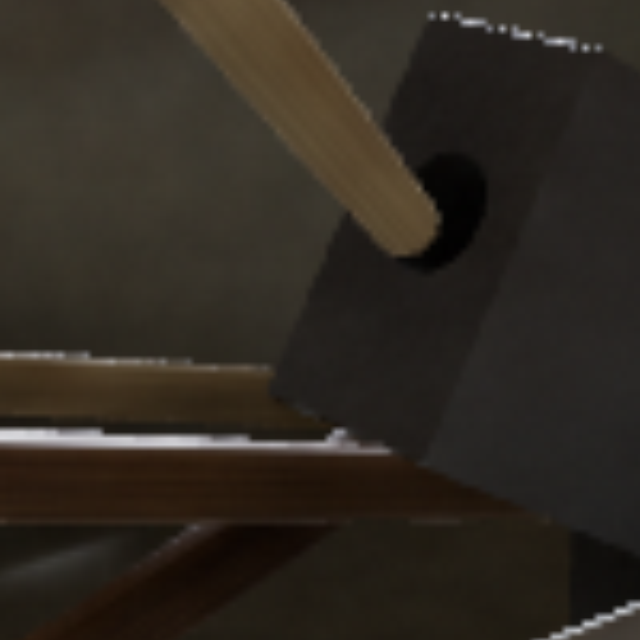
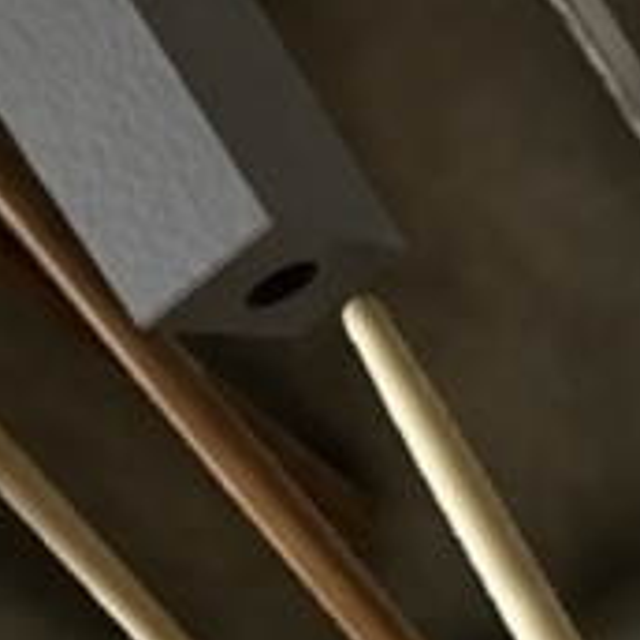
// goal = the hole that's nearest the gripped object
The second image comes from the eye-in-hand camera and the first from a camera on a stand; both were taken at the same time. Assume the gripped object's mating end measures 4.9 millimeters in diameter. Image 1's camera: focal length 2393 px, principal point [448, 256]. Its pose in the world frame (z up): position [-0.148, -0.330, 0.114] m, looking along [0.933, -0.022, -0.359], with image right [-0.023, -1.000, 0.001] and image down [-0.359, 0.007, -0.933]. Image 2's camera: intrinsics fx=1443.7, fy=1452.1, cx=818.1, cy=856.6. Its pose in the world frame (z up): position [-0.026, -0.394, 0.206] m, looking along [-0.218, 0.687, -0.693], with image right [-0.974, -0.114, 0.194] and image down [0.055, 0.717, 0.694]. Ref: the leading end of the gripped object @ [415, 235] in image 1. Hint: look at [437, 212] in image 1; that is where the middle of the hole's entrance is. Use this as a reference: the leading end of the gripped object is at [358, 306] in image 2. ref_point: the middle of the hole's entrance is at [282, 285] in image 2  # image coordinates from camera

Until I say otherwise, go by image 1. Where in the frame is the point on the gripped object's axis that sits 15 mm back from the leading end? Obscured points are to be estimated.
[285, 76]

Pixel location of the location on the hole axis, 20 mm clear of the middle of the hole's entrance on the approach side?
[200, 88]

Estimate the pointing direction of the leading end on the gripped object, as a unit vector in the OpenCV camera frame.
[0.46, 0.57, 0.68]

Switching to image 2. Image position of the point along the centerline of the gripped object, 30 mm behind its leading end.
[506, 566]

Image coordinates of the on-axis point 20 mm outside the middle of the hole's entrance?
[401, 472]

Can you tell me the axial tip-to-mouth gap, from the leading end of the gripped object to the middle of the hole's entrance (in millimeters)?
4.9 mm

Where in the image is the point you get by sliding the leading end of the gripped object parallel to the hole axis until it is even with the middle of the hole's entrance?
[328, 259]

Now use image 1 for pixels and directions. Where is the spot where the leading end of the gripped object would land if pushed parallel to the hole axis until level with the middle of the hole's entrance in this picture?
[469, 263]

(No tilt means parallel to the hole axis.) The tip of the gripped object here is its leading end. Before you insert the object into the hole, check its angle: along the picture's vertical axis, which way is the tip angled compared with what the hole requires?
Down

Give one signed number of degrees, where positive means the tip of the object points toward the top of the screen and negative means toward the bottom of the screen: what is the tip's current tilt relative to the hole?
-17.4

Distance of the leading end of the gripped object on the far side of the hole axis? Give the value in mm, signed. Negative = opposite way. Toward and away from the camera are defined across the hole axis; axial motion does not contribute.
-4.7

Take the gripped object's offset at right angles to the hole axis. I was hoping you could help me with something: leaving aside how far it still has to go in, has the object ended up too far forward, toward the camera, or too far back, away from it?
forward

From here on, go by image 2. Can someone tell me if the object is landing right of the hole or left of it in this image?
It's landing right of it.

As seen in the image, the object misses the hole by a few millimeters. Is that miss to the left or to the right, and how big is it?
To the right, 5.1 mm
